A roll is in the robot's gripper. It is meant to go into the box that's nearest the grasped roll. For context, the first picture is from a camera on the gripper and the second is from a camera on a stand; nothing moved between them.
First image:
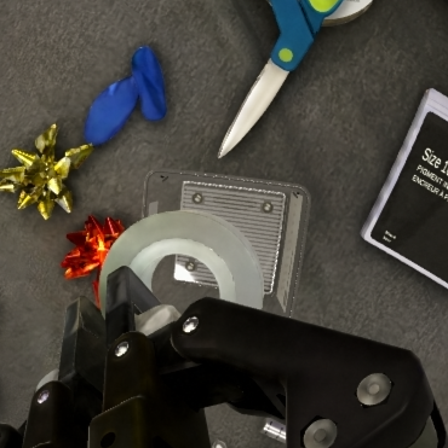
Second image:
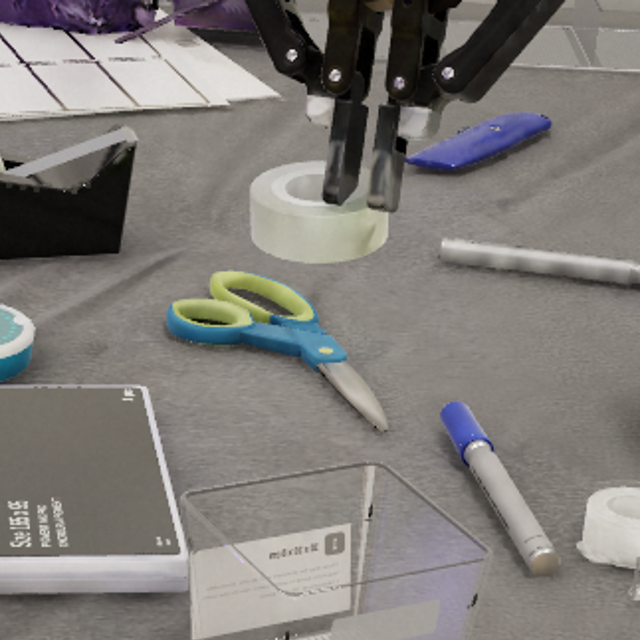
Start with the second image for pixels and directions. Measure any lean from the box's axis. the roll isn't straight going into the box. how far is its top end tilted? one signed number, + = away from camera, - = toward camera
-4°
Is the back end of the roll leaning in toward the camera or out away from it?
toward
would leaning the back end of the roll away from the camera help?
yes
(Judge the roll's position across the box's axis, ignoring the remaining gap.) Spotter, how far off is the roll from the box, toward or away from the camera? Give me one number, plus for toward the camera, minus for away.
+9.7 mm
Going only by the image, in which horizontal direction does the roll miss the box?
Leftward
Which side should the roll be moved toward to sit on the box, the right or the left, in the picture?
right
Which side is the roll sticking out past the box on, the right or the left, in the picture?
left
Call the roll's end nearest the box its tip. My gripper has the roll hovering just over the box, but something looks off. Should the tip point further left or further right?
Further left.
